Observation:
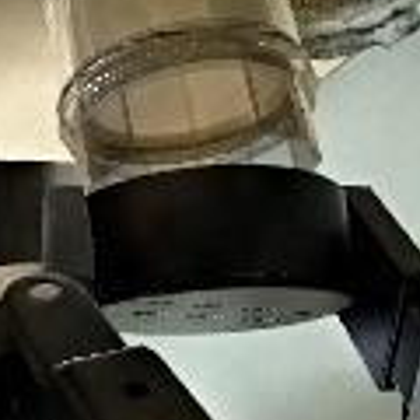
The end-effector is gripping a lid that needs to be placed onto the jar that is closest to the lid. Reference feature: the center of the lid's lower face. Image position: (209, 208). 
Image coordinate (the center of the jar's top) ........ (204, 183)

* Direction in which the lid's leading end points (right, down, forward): [-0.02, -0.97, 0.24]
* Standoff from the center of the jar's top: 0.0034 m
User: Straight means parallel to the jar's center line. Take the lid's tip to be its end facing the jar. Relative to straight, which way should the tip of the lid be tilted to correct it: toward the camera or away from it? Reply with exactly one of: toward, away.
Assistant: away
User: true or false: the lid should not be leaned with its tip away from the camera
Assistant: false
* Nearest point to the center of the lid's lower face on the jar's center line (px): (207, 201)
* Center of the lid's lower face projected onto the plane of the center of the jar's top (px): (205, 190)
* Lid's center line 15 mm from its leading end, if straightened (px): (224, 286)
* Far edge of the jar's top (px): (211, 220)
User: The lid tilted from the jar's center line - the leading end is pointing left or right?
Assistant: Right
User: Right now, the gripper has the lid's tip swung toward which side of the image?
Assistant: Right
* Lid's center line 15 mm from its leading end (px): (214, 288)
